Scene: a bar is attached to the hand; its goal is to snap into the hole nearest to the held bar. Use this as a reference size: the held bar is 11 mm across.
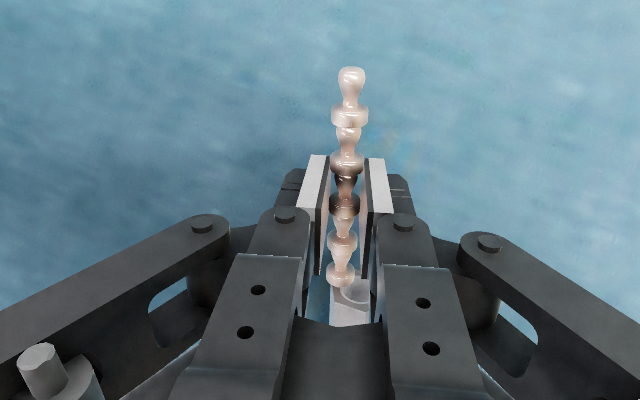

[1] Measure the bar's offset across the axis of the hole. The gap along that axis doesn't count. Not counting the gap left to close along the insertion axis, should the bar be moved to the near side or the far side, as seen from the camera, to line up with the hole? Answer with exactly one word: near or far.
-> near

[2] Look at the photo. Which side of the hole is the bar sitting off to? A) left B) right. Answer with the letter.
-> A

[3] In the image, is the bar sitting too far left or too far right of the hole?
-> Left

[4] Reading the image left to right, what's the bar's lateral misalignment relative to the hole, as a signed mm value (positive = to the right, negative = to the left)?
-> -7.9 mm

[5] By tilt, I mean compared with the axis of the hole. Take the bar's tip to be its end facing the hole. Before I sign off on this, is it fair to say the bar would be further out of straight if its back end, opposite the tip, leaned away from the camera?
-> No

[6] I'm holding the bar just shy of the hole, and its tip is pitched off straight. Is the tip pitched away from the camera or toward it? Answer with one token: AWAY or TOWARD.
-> AWAY
